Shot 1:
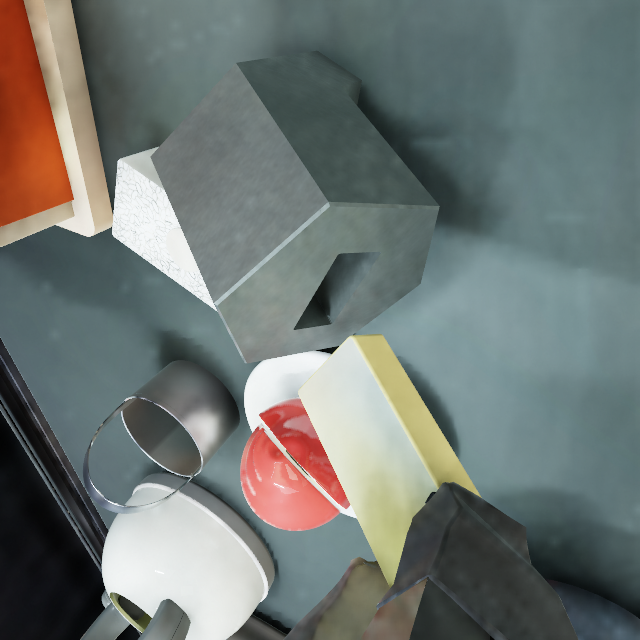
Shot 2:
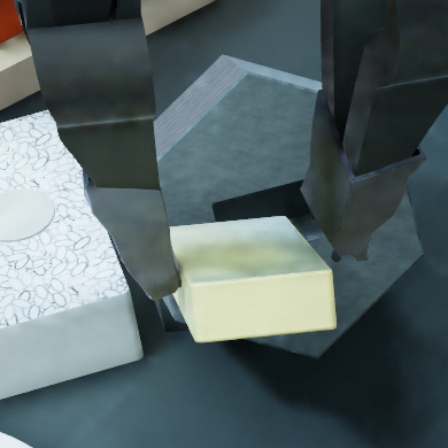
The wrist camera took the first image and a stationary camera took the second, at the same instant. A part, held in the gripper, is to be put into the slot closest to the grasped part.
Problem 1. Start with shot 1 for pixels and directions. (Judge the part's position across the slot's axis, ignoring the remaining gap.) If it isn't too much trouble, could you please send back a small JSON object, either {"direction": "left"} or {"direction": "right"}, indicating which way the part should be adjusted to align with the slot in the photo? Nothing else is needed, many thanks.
{"direction": "right"}
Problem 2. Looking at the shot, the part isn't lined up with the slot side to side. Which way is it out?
Left
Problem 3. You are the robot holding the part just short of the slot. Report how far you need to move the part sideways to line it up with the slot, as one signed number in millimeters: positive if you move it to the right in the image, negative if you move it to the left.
+8 mm
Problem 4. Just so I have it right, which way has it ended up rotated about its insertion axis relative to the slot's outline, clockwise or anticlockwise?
Clockwise
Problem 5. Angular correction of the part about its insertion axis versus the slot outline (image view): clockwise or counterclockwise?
counterclockwise
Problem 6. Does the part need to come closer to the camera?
Yes.
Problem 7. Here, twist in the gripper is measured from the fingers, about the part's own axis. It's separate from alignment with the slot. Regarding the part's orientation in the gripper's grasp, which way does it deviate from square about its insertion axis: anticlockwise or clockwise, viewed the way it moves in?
Clockwise
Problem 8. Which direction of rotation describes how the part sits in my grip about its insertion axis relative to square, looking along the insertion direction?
Clockwise
